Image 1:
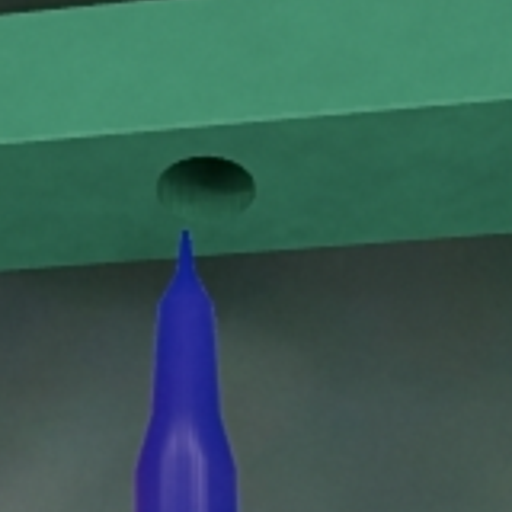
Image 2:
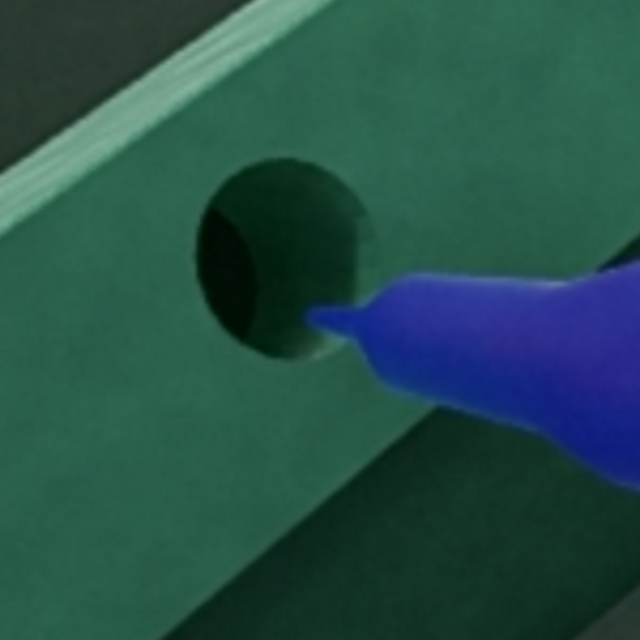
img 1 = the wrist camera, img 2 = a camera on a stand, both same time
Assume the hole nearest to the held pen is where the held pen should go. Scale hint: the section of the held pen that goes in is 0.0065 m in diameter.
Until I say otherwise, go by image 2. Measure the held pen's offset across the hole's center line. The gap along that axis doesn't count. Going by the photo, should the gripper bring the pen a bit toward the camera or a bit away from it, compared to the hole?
A bit away from the camera, 1.3 mm.
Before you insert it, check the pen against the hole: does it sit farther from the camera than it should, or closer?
Closer
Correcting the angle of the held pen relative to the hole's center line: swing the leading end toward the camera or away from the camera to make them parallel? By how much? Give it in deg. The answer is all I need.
away, 4.5 deg
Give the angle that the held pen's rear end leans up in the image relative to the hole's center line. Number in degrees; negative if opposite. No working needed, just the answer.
-11.4
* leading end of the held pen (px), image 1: (185, 231)
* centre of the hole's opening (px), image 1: (205, 190)
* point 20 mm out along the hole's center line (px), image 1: (203, 343)
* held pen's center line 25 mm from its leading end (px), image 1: (185, 454)
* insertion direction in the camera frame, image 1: [0.02, -0.82, 0.57]
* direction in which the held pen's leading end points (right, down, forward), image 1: [0.00, -0.92, 0.39]
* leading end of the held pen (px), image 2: (312, 317)
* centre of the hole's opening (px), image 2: (290, 259)
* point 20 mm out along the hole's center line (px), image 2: (484, 215)
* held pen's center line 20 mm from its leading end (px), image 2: (555, 357)
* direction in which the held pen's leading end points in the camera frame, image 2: [-0.71, -0.09, 0.70]
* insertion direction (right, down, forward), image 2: [-0.62, 0.09, 0.78]
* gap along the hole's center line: 3.6 mm
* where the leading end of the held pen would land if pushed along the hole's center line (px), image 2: (281, 323)
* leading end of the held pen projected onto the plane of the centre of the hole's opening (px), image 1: (186, 206)
